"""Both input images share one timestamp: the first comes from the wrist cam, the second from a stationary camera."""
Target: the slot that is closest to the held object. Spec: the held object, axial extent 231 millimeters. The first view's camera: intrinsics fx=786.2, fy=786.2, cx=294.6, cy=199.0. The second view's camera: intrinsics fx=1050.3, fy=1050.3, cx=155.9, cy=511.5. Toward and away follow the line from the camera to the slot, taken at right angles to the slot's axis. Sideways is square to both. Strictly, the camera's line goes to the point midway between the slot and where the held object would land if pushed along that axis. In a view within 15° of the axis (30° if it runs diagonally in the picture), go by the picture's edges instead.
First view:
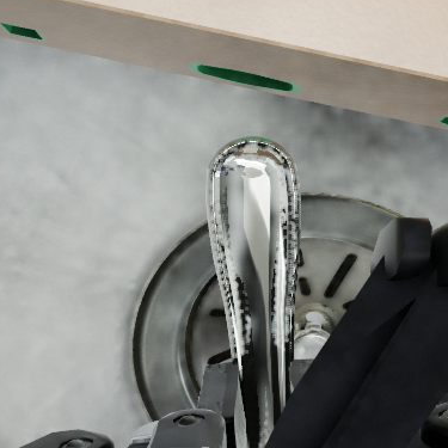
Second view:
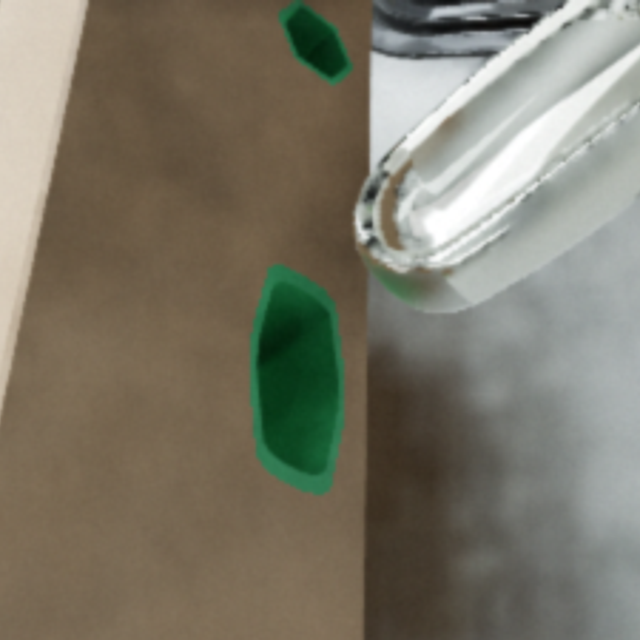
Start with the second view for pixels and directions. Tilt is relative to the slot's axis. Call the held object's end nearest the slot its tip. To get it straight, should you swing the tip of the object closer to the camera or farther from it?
farther
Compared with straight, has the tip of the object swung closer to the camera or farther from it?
closer
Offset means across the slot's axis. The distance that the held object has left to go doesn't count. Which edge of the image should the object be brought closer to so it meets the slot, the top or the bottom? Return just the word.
bottom
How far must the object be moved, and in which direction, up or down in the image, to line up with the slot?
4.4 mm down
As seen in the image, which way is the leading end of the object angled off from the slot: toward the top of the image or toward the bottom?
bottom
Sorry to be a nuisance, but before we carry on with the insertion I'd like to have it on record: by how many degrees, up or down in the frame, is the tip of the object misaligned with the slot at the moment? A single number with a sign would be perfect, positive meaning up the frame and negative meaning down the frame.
-1.8°
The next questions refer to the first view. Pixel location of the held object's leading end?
(249, 135)
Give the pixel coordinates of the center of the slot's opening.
(245, 78)
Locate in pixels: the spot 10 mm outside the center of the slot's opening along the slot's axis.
(236, 121)
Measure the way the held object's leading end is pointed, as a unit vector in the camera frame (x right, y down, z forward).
[-0.05, -1.00, -0.08]
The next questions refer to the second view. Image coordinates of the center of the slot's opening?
(298, 375)
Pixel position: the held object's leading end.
(373, 267)
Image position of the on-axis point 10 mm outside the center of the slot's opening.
(370, 327)
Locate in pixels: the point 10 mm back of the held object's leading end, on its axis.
(466, 196)
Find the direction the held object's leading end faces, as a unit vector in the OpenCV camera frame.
[-0.70, 0.49, 0.53]
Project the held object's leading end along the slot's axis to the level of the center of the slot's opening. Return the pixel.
(280, 334)
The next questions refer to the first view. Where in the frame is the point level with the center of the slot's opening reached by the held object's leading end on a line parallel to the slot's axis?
(261, 78)
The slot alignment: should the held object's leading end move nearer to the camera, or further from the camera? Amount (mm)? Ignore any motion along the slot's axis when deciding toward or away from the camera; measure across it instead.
2.8 mm further
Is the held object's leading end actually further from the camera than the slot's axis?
no
